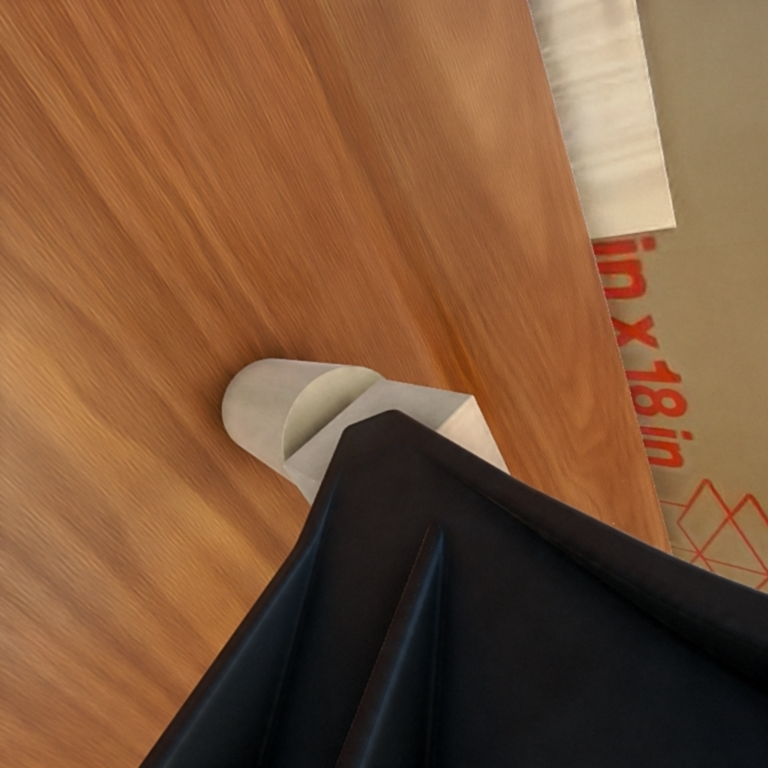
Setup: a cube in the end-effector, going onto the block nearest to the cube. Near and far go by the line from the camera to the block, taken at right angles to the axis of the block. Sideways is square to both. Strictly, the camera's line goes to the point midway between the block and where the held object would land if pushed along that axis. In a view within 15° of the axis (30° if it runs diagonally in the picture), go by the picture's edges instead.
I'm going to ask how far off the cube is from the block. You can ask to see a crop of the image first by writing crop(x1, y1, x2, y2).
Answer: crop(180, 370, 470, 660)
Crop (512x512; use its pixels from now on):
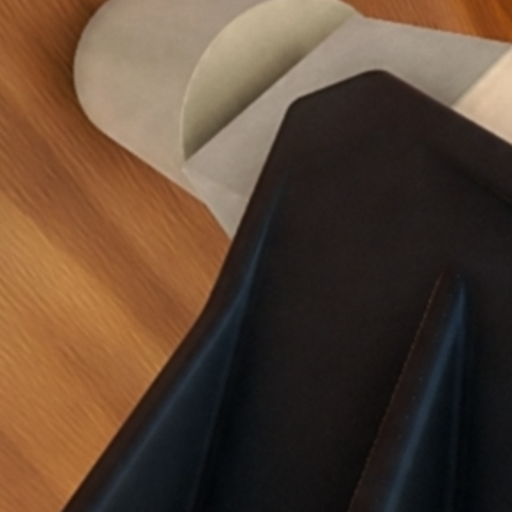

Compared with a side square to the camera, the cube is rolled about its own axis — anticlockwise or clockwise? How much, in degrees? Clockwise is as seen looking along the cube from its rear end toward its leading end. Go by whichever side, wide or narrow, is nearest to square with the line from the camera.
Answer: 28.1° clockwise

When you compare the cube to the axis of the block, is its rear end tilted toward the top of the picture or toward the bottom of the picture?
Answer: up

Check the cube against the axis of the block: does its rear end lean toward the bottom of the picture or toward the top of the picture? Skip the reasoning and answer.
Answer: up

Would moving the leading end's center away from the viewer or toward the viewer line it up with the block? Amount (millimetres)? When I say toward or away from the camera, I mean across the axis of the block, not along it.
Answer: 4 mm toward

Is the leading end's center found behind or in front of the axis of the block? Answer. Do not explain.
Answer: behind

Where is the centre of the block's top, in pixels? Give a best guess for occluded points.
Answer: x=295, y=113

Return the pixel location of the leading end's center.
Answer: x=326, y=177

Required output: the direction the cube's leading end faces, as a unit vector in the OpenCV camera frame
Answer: [-0.60, -0.13, 0.79]

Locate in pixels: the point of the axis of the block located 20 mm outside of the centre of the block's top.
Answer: x=386, y=163

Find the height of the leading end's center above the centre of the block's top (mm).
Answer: 7

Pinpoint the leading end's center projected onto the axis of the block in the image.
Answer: x=326, y=130

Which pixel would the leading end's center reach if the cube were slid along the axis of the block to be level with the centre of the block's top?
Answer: x=296, y=158

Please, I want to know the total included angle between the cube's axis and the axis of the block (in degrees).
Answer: 4.8
